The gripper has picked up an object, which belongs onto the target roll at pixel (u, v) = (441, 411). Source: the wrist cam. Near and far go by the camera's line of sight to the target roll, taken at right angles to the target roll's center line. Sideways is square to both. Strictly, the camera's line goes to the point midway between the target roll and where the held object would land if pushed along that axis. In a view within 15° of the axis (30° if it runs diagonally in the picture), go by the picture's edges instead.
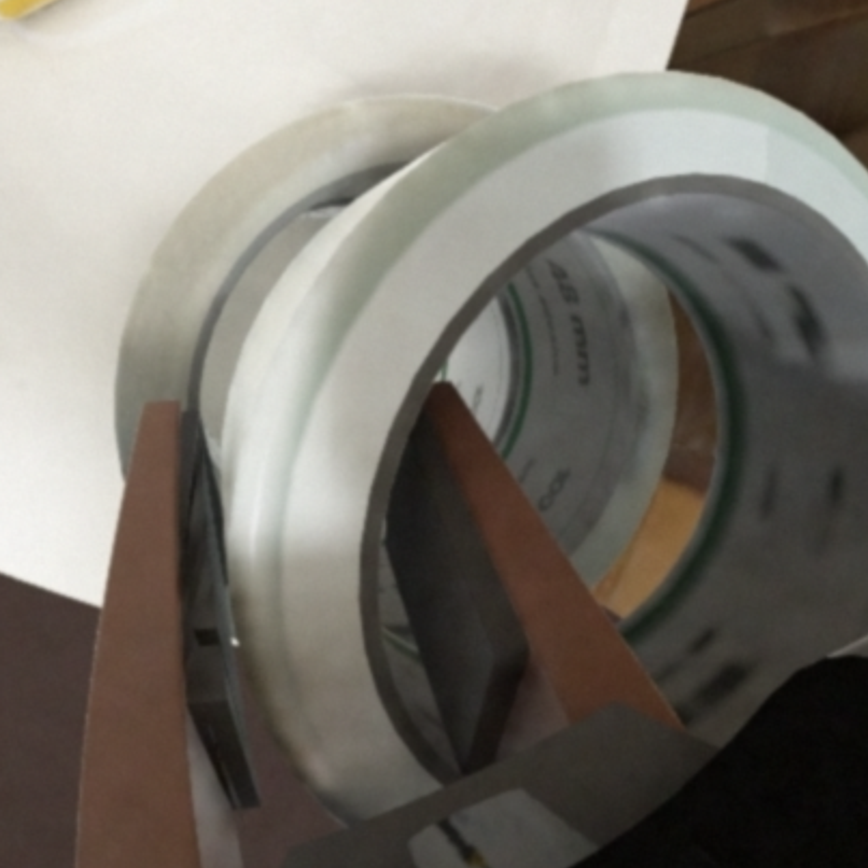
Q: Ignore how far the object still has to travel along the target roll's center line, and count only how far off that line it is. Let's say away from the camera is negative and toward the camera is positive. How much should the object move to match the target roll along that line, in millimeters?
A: +16.6 mm
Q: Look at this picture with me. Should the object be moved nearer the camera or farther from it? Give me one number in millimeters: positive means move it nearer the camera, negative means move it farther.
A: +16.6 mm
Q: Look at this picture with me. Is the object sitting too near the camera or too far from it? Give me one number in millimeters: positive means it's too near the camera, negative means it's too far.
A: -16.6 mm
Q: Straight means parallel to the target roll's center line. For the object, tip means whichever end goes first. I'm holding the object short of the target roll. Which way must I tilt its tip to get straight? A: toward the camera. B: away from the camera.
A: A
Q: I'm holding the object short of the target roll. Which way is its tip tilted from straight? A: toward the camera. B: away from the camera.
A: B
